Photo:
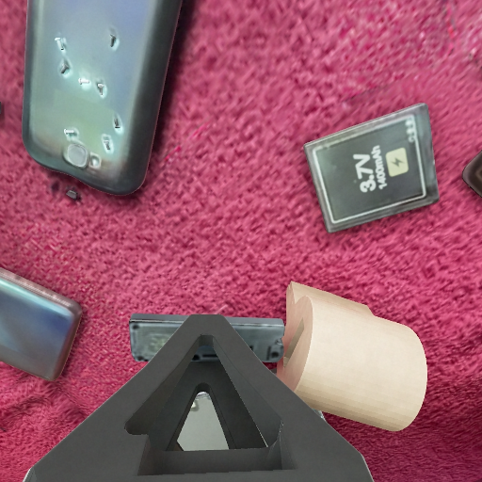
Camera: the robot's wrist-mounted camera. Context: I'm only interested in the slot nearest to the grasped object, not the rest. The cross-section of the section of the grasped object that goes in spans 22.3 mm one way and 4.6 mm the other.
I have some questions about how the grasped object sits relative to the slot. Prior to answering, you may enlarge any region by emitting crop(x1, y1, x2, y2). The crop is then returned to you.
crop(90, 210, 330, 450)
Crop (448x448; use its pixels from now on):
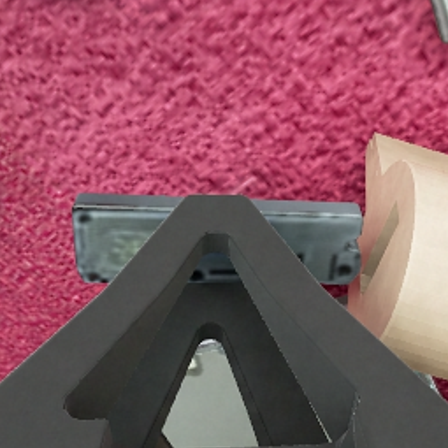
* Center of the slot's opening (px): (378, 251)
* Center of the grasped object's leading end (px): (362, 245)
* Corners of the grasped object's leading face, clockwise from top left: (365, 207), (370, 220), (359, 282), (355, 268)
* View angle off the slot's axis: 73.8°
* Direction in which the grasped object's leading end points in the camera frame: [0.99, 0.05, 0.10]
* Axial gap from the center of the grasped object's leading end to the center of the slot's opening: 4.2 mm
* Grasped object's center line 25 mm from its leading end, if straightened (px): (261, 215)
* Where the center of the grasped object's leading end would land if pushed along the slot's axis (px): (379, 250)
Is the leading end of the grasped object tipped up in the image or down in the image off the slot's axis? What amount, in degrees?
14.9° up
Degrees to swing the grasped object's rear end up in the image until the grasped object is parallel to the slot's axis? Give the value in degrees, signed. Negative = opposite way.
14.9
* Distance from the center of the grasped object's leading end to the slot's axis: 0.5 mm
